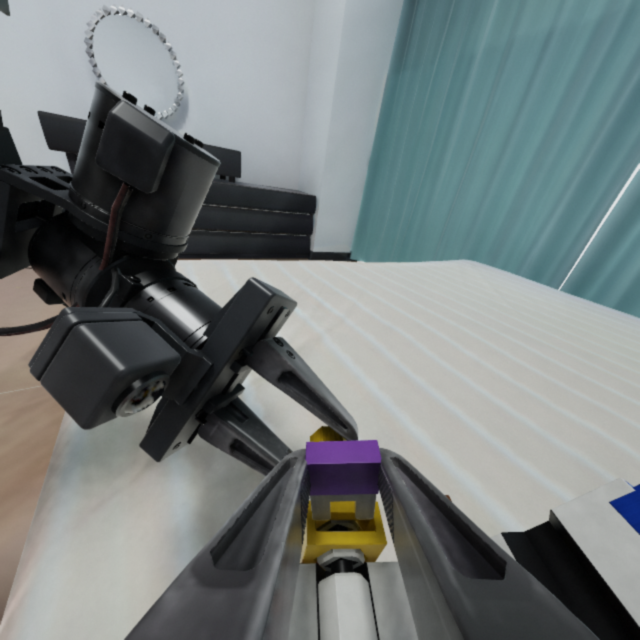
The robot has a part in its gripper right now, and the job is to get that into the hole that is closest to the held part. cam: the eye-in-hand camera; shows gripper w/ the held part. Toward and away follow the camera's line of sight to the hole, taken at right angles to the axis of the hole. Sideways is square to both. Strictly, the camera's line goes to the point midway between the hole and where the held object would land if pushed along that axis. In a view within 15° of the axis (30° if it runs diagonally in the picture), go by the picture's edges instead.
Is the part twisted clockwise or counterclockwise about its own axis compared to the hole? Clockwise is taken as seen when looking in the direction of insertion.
Clockwise
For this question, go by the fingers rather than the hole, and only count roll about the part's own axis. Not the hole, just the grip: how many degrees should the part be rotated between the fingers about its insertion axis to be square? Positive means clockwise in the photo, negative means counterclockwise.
2°
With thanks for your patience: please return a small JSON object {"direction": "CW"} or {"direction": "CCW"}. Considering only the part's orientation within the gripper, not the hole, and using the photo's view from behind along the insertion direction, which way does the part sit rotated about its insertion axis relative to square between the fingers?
{"direction": "CCW"}
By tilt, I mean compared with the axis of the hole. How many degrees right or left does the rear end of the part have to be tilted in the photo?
10° right.
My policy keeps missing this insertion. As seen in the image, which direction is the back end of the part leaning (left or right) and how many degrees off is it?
Left, 10 degrees
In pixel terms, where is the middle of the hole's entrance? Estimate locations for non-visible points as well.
(345,521)
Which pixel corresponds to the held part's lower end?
(342,517)
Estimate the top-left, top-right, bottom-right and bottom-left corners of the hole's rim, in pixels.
(315,512), (372,513), (376,531), (316,531)
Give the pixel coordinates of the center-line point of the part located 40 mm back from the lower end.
(342,456)
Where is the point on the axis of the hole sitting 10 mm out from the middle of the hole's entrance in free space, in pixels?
(350,509)
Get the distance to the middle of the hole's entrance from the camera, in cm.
13.2 cm
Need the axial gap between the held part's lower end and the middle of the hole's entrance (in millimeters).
3.2 mm
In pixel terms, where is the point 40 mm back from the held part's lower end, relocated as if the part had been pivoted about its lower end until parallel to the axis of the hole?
(367,458)
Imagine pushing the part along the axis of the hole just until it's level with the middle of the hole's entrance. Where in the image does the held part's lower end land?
(341,521)
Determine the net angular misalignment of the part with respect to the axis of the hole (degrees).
12 degrees
